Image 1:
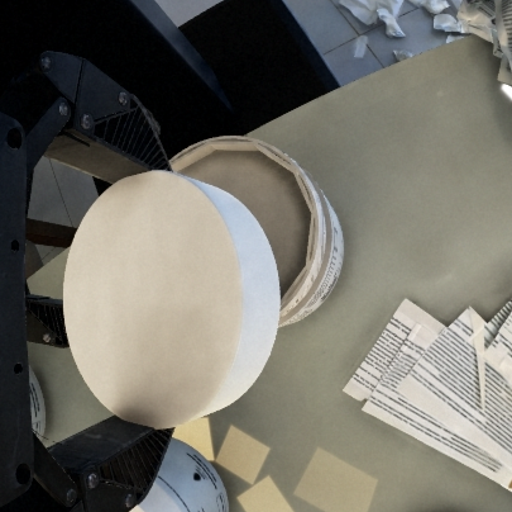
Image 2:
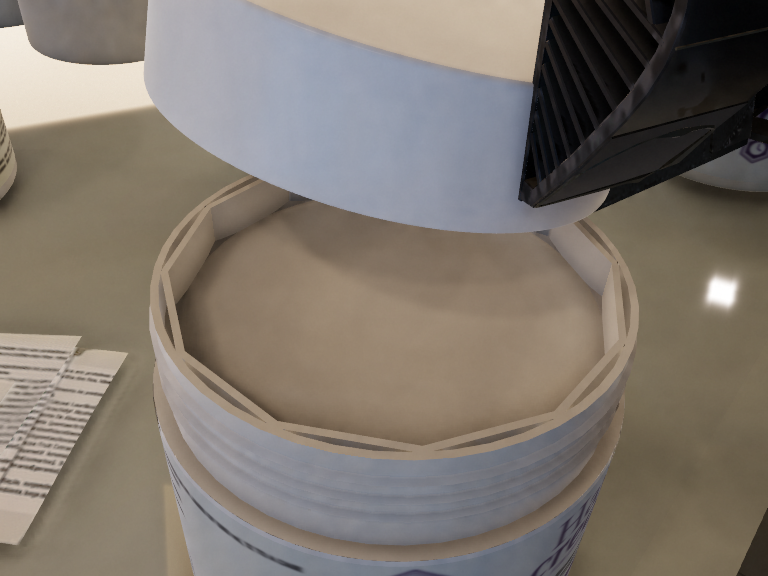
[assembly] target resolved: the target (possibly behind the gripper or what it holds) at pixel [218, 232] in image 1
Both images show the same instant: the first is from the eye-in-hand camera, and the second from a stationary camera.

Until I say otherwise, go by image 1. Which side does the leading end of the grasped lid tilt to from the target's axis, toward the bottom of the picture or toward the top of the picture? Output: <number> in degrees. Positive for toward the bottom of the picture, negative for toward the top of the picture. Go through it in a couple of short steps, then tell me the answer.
Leading end at [177, 299]
20 mm back along its center line: [144, 299]
If it were straight, that would be at [153, 299]
The difference has a component of 1.9 px toward the bottom of the picture
At about 2.55 px/mm, that's 1.9 / 2.55 = 0.7 mm
Its back end leans asin(0.7 / 20) = 2° that way, so its leading end points toward the top of the picture
Answer: -2
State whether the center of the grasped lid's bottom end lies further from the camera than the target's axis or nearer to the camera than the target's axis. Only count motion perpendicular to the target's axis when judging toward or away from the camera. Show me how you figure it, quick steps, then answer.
Image 1: leading end at [177, 299], target at [218, 232]
Image 2: leading end at [385, 110], target at [395, 266]
Let g be the gap along the axis, d the offset away from image 1's camera, and s the offset downward in image 1
s ≈ 32.3 mm
In image 1 it looks 7.3 mm out along the axis: 0.4 g + 0.9 d - 0.18 s = 7.3
In image 2 it looks 33.9 mm out along the axis: 0.79 g + 0.21 d + 0.58 s = 33.9
Solving: g = 17.4 mm, d = 6.8 mm
Answer: Further
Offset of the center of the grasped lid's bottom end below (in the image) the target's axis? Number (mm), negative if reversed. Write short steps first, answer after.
Leading end at [177, 299], target at [218, 232]
Gap along the axis ≈ 17.5 mm
Pushed straight on, it lands at [194, 298]
Its miss has a component of 69.5 px toward the bottom of the picture
Scale that way ≈ 2.15 px/mm
Offset = 69.5 / 2.15 = 32.3 mm
Answer: 32.3
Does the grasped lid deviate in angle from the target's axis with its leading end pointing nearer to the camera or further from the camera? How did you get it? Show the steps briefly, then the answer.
If it were straight, the grasped lid would be seen about 28° from end-on
It's seen about 41° from end-on
Its back end leans 41 - 28 = 13° further from the camera, so its leading end points nearer to the camera
Answer: Nearer
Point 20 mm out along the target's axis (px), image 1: [200, 225]
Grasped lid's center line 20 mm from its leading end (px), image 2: [409, 18]
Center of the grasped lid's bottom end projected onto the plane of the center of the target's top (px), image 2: [382, 179]
